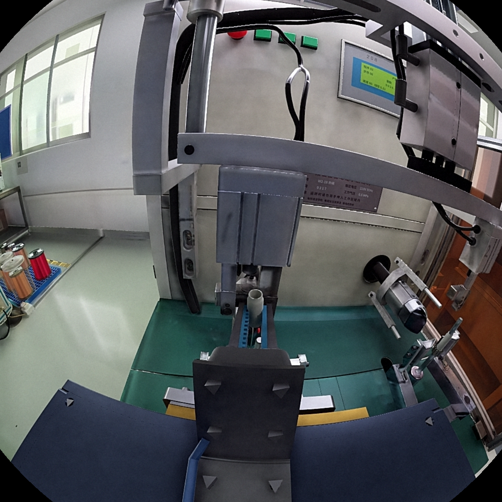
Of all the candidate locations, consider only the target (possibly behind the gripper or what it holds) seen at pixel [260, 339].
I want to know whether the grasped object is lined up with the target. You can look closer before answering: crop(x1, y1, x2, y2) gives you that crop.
crop(210, 270, 310, 370)
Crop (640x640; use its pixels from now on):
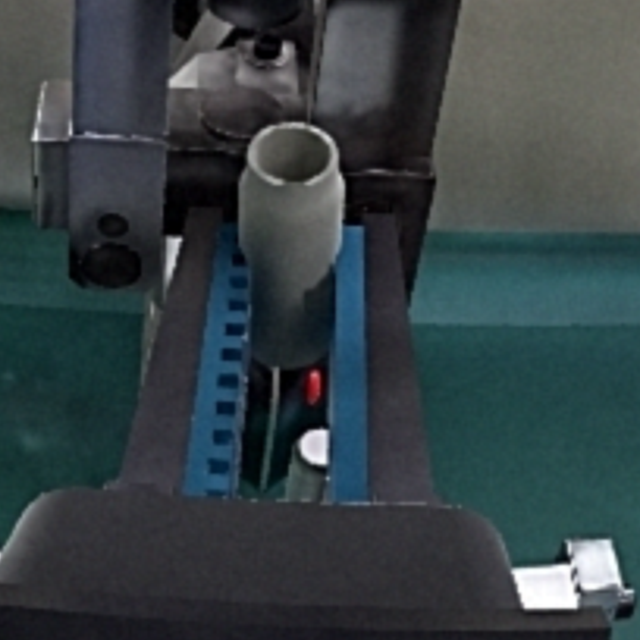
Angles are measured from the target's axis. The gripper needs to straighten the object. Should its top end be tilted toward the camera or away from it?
away
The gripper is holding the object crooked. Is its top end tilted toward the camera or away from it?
toward
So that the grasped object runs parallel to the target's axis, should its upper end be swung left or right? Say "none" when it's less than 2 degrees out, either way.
Right
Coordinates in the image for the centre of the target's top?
(322, 446)
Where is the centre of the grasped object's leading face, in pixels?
(286, 334)
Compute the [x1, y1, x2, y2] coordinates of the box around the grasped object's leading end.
[239, 298, 333, 371]
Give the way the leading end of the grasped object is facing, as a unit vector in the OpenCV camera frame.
[-0.01, 0.83, 0.56]
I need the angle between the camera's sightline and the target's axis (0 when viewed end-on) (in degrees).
39 degrees
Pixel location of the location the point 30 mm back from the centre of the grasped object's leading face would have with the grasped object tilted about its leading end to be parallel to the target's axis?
(314, 138)
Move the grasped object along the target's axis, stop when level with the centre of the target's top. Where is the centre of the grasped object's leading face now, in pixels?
(270, 441)
